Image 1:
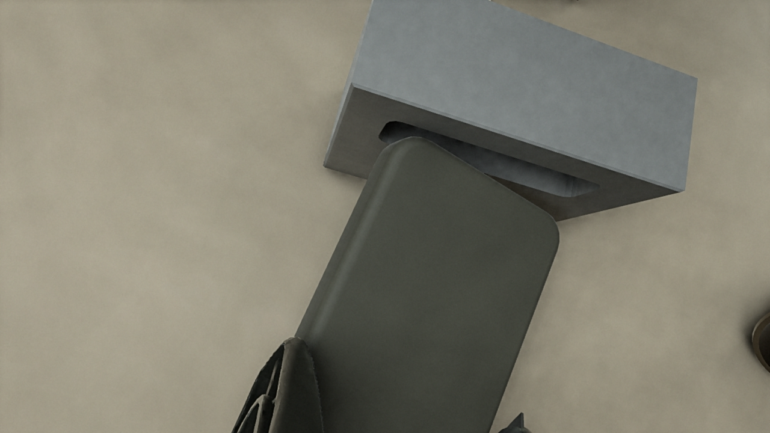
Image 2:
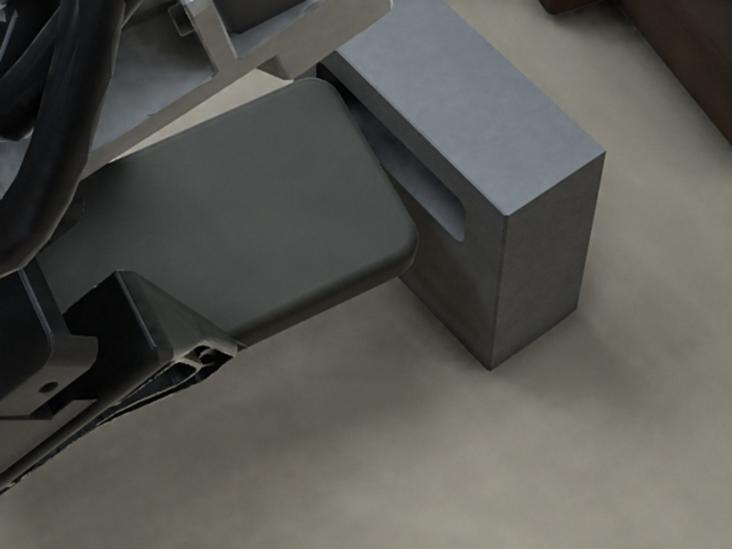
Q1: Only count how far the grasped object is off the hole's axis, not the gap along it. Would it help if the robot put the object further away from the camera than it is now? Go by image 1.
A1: No

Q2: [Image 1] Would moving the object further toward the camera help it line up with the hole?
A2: Yes

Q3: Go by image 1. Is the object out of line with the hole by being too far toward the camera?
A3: No

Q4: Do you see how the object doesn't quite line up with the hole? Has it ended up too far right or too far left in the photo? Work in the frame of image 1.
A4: It's ended up too far left.

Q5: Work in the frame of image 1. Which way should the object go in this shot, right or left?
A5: It should go right.

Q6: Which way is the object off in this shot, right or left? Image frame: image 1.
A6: It's off to the left.

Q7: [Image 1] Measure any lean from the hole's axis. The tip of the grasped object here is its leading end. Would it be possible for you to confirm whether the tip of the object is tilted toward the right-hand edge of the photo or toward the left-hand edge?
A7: It is tilted toward the right-hand edge.

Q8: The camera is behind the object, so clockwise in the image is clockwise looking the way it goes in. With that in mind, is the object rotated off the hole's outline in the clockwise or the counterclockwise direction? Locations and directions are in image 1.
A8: It's rotated off in the clockwise direction.

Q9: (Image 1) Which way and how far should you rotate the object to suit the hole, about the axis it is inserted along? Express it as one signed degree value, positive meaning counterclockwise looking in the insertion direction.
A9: +11.5°

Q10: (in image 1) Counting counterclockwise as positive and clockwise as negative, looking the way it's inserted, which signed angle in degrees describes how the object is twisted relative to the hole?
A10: -11.5°
